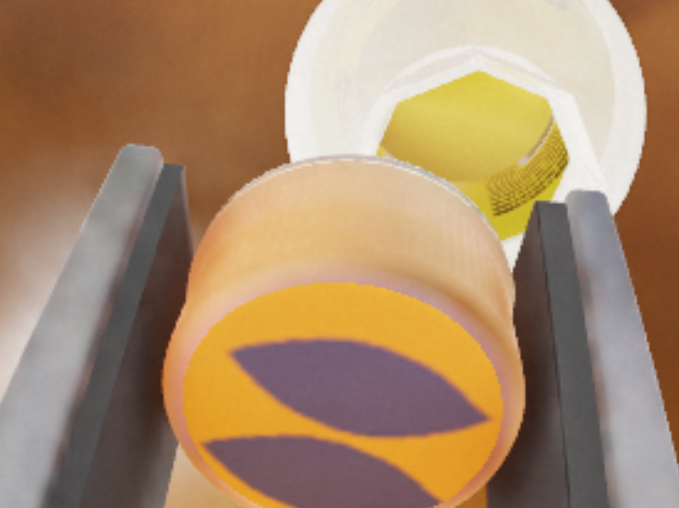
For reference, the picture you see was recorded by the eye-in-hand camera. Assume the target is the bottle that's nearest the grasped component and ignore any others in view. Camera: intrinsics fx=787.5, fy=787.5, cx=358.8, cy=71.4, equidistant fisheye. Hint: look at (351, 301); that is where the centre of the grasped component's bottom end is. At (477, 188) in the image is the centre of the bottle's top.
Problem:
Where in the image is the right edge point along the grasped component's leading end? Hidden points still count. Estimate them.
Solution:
(509, 314)

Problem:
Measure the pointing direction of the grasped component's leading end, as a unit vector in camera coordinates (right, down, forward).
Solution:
[0.04, -0.24, 0.97]

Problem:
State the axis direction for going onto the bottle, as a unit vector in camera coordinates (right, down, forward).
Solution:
[0.11, -0.09, 0.99]

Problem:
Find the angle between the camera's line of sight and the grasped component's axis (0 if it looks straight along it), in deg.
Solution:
31°

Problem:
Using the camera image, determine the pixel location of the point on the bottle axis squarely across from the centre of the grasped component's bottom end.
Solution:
(479, 201)

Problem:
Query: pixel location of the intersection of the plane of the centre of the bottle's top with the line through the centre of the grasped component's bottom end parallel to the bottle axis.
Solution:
(357, 282)

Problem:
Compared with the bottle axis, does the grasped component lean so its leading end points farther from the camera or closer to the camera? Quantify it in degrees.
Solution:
closer, 8°

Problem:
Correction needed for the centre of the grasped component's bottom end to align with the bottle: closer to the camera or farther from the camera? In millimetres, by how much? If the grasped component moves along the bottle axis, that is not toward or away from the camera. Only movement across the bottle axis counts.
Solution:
closer, 12.7 mm

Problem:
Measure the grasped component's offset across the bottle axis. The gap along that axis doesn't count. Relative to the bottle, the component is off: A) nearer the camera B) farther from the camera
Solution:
B

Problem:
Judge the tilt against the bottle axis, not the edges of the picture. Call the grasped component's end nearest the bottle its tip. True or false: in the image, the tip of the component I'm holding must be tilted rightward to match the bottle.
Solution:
True

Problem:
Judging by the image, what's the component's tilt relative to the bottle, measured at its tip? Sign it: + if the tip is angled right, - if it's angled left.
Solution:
-5°
